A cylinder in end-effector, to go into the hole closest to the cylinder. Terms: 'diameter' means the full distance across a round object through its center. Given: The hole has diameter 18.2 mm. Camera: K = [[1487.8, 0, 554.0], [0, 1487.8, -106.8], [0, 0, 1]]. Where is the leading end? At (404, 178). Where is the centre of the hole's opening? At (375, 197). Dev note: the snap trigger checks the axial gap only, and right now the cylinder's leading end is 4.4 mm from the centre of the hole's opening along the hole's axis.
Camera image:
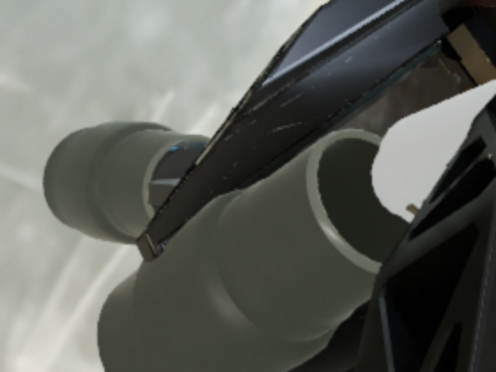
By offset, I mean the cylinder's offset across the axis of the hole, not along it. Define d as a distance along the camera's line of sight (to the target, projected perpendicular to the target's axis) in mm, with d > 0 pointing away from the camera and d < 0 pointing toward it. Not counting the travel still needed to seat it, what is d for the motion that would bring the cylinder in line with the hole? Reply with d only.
-2
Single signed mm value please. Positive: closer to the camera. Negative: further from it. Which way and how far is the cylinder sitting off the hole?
-2
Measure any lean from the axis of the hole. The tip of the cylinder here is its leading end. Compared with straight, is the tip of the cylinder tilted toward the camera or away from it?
The tip is tilted 16° away from the camera.
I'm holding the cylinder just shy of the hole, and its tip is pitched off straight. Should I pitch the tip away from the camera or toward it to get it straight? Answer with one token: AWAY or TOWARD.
TOWARD
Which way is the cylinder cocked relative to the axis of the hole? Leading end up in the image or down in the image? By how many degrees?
9 degrees up
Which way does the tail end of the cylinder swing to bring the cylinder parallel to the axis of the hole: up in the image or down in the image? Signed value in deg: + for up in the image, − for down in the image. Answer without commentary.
+9
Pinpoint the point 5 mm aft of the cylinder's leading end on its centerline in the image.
(425, 170)
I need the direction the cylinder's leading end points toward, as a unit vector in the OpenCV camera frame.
[-0.62, 0.34, 0.71]
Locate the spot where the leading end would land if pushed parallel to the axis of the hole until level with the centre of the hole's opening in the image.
(383, 193)
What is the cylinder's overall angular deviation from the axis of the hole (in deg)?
18
